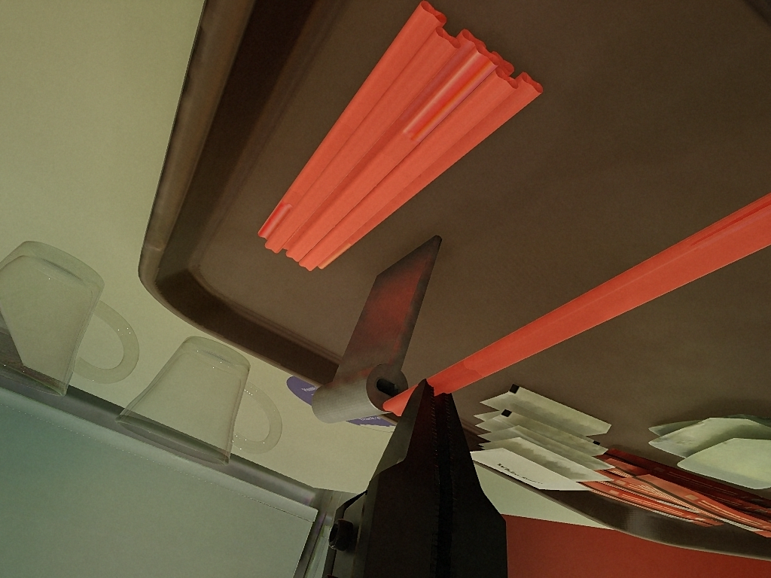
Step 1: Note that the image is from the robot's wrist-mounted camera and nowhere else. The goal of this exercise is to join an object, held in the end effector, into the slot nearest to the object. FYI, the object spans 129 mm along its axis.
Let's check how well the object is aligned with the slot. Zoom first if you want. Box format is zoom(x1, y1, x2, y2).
zoom(340, 370, 440, 470)
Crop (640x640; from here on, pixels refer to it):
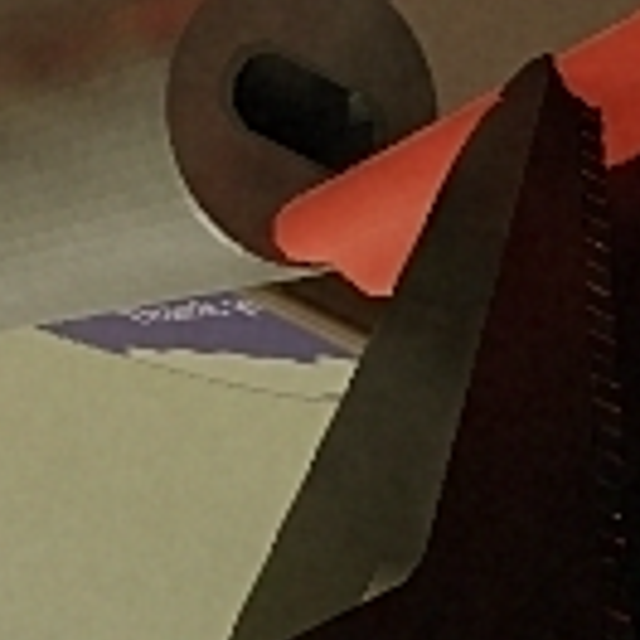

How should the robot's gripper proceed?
Tilt the object's tail end 7.2 deg down in the image, pivoting on its leading end. Shift the object 6 mm up in the image and 1 mm away from the camera. Then push it straight in.

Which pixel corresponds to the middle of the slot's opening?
x=305, y=112

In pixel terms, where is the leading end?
x=338, y=248

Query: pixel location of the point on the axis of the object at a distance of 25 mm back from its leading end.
x=615, y=110

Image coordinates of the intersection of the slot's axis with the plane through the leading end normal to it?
x=325, y=106

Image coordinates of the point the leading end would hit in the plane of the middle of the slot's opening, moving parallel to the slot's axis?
x=317, y=252

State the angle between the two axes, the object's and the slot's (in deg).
7.2 deg
